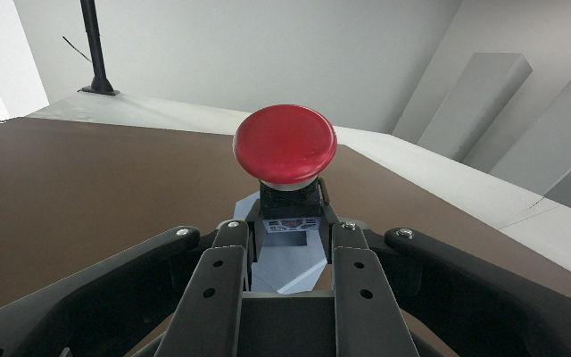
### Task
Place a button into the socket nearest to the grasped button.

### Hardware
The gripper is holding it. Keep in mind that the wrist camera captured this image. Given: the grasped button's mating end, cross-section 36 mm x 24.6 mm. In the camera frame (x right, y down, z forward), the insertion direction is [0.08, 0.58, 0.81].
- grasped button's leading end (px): [292, 216]
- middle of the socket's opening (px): [278, 225]
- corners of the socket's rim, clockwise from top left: [253, 208], [305, 206], [307, 246], [248, 247]
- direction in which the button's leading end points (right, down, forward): [0.09, 0.56, 0.82]
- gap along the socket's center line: 8.2 mm
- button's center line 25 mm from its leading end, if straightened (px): [290, 199]
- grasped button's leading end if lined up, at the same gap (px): [277, 221]
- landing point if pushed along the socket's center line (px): [292, 220]
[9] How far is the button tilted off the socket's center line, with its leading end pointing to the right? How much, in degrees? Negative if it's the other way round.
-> 1
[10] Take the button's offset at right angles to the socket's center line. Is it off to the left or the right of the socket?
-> right
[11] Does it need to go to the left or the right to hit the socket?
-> left
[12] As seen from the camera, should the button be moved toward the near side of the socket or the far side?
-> near
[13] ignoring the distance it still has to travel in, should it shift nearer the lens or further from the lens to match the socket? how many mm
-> nearer the lens, 1.4 mm
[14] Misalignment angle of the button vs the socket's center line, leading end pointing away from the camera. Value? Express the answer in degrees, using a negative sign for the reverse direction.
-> 1
